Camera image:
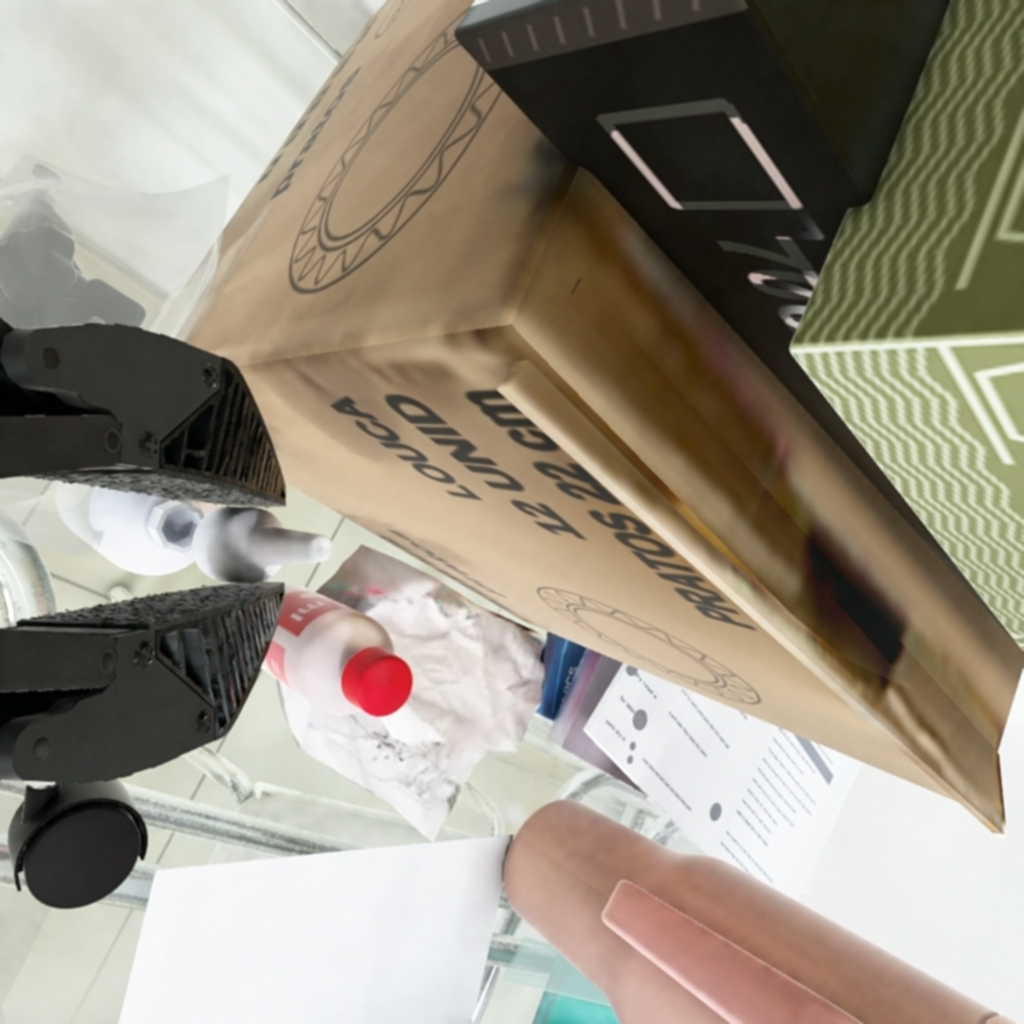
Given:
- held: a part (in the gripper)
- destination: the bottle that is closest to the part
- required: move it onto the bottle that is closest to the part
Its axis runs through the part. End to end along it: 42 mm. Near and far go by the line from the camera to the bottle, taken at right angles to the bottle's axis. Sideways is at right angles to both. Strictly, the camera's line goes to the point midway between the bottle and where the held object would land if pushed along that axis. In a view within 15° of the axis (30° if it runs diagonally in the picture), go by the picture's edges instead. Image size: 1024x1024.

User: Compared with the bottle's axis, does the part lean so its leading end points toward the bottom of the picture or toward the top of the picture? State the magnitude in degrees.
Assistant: 10.0 degrees down

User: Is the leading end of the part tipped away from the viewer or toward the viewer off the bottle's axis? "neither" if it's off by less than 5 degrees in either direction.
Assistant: toward

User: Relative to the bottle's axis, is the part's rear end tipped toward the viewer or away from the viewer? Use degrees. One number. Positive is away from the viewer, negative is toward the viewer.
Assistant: 7.5

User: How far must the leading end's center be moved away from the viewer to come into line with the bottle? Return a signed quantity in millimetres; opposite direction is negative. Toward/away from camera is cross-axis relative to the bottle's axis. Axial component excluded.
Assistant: -2.1

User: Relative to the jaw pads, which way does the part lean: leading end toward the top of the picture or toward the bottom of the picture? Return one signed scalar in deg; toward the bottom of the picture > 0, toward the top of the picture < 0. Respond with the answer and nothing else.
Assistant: -0.4
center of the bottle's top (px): (183, 528)
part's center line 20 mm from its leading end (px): (269, 545)
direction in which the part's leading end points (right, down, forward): [-0.75, 0.01, 0.66]
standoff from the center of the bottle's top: 33.9 mm
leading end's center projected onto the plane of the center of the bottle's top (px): (191, 529)
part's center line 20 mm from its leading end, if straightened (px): (253, 555)
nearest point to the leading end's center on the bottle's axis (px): (218, 543)
